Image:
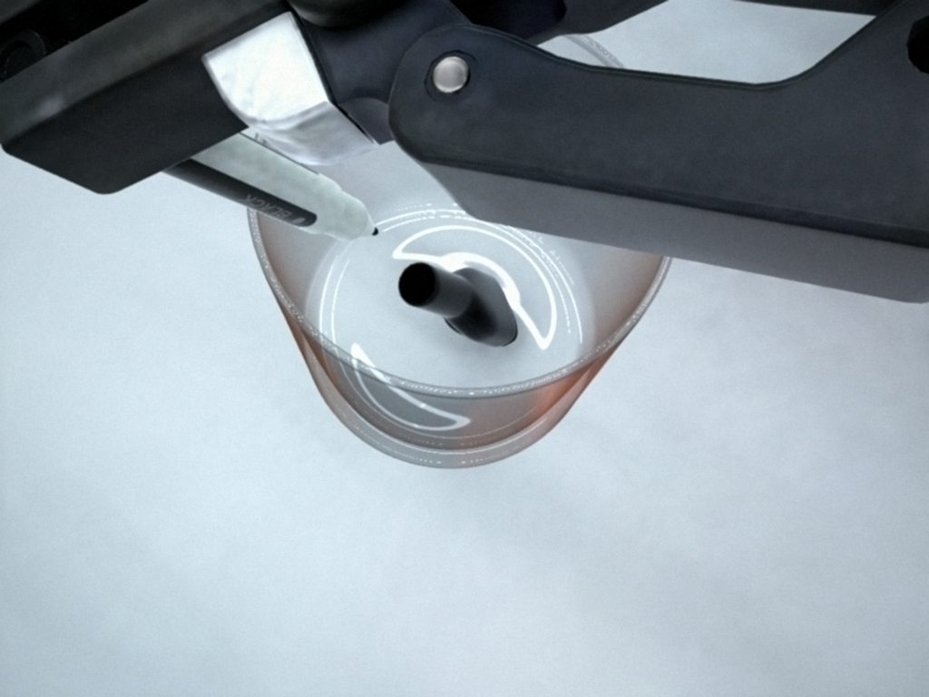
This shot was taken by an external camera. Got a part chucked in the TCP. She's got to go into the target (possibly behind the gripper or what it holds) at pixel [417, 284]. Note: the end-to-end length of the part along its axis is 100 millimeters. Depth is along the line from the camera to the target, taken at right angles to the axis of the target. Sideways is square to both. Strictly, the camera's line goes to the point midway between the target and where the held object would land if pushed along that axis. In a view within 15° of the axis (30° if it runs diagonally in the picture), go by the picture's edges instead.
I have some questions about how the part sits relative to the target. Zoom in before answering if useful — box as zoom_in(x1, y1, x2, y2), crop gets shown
zoom_in(300, 160, 490, 350)
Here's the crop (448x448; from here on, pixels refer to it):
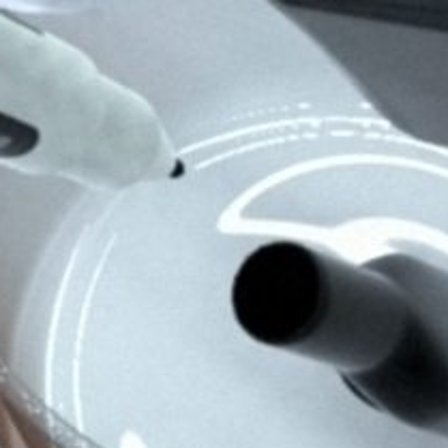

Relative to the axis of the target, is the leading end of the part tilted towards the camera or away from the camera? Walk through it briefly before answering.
Leading end at (185, 173)
20 mm back along its center line: (79, 124)
If it were straight, that would be at (65, 123)
The difference has a component of 13.3 px towards the camera
At about 10.37 px/mm, that's 13.3 / 10.37 = 1.3 mm
Its rear end leans asin(1.3 / 20) = 4° that way, so its leading end points away from the camera
=> Away

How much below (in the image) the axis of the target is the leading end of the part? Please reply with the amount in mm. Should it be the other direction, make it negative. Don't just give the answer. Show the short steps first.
Leading end at (185, 173), target at (277, 292)
Gap along the axis ≈ 17.4 mm
Pushed straight in, it lands at (273, 210)
Its miss has a component of 75.1 px up in the image
Scale that way ≈ 10.53 px/mm
Offset = 75.1 / 10.53 = 7.1 mm
=> -7.1

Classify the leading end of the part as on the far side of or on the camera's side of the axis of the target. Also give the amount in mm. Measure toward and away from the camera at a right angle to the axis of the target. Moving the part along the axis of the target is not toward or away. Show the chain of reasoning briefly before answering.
Leading end at (185, 173), target at (277, 292)
Gap along the axis ≈ 17.4 mm
Pushed straight in, it lands at (273, 210)
Its miss has a component of 32.7 px away from the camera
Scale that way ≈ 9.27 px/mm
Offset = 32.7 / 9.27 = 3.5 mm
=> 3.5 mm to the far side
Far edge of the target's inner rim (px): (239, 277)
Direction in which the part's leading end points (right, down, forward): [0.35, 0.09, 0.93]
